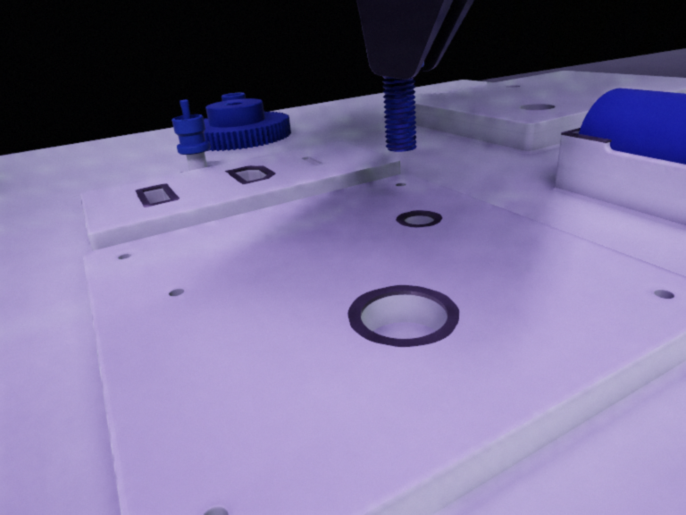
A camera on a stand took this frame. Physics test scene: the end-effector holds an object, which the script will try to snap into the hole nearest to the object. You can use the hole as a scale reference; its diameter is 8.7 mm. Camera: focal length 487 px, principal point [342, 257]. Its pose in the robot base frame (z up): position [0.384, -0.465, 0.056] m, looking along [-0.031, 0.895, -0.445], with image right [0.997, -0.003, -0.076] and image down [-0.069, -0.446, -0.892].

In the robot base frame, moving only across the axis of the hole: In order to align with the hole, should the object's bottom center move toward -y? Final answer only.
yes
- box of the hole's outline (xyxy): [403, 212, 434, 224]
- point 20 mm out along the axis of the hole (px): [418, 149]
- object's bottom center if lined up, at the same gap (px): [418, 148]
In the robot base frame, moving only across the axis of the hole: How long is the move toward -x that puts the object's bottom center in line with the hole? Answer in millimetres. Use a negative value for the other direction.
-4
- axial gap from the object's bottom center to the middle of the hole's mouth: 20 mm
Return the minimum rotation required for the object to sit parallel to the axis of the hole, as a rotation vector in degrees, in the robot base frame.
[0, 1, 0]
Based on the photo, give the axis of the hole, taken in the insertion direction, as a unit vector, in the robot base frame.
[0.00, 0.00, -1.00]
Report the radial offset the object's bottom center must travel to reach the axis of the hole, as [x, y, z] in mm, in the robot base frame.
[4.5, -1.6, 0.0]
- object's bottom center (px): [401, 147]
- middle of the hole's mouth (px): [419, 218]
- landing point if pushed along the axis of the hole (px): [402, 217]
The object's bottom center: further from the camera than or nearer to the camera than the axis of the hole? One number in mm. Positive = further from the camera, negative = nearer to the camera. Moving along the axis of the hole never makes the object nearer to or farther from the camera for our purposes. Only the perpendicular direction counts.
+1
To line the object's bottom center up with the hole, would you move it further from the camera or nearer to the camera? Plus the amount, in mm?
nearer, 1 mm
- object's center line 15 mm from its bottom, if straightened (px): [399, 89]
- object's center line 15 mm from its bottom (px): [399, 90]
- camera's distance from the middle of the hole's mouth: 14.2 cm
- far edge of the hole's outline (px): [418, 212]
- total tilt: 0.8 deg
